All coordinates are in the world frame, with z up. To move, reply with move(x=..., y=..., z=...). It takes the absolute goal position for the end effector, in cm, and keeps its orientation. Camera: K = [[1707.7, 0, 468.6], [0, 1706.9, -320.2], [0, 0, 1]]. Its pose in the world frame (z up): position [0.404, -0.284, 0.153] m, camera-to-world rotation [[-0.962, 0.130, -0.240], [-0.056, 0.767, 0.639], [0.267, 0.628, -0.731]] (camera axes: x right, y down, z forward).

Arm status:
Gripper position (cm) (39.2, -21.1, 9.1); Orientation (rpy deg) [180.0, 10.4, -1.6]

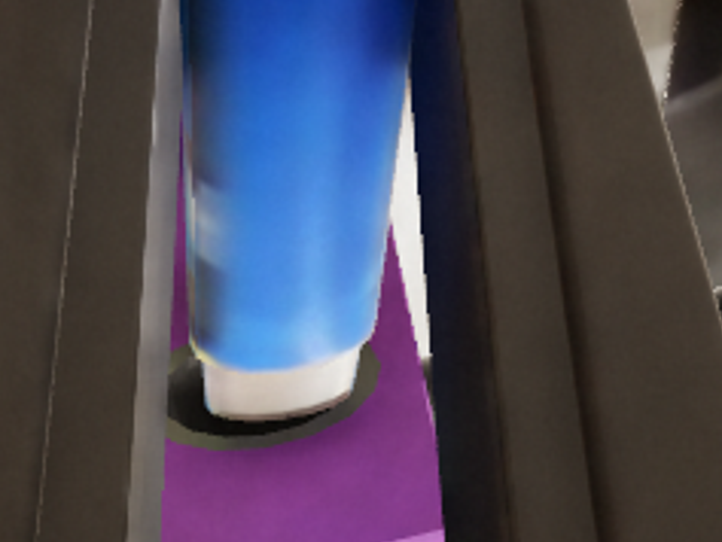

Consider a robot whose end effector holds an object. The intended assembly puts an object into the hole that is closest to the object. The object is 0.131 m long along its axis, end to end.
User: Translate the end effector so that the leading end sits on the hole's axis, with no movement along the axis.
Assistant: move(x=39.4, y=-21.1, z=8.8)
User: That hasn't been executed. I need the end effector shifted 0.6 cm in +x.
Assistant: move(x=39.8, y=-21.1, z=9.1)
